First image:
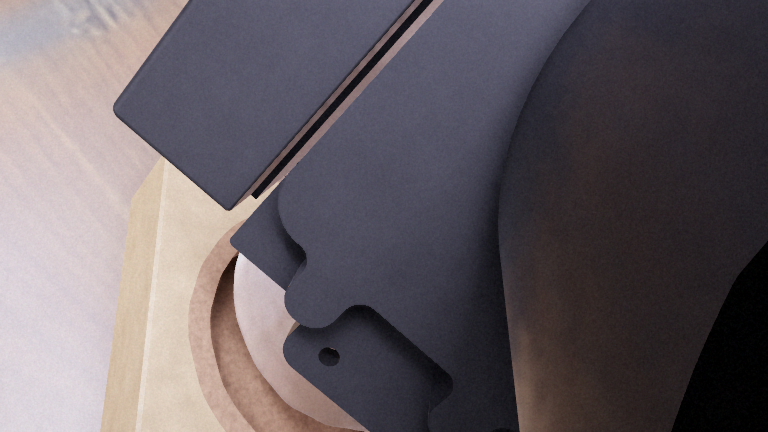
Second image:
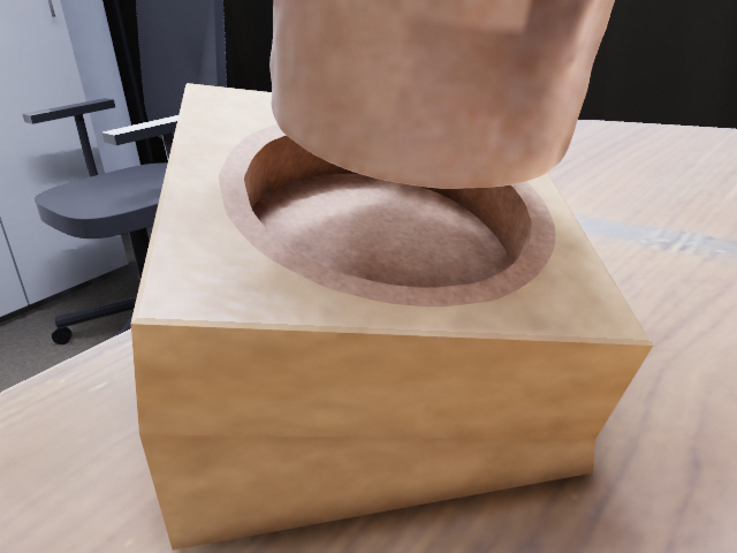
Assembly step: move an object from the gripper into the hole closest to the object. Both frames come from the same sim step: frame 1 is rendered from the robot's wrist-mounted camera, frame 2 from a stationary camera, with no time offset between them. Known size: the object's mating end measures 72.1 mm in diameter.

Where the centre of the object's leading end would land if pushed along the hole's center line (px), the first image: x=318, y=323
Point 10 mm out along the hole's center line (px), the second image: x=397, y=158
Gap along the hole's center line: 18.8 mm

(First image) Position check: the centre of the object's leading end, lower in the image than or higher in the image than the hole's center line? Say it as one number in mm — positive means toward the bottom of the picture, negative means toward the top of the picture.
-4.8

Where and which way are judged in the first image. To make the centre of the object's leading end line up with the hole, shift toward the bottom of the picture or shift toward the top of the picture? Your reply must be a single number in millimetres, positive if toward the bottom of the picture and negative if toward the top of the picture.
+4.8
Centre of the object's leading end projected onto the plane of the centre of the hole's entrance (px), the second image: x=403, y=188
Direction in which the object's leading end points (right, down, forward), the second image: [-0.11, 0.81, 0.57]
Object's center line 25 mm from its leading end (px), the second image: x=436, y=15
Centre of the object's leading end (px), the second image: x=418, y=122
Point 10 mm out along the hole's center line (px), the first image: x=345, y=326
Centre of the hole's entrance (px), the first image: x=327, y=336
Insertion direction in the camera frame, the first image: [-0.58, 0.43, 0.69]
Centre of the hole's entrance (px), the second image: x=390, y=193

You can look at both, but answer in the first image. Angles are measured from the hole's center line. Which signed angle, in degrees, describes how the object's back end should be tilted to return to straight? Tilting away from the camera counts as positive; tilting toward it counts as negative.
+5°
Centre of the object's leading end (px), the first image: x=352, y=301
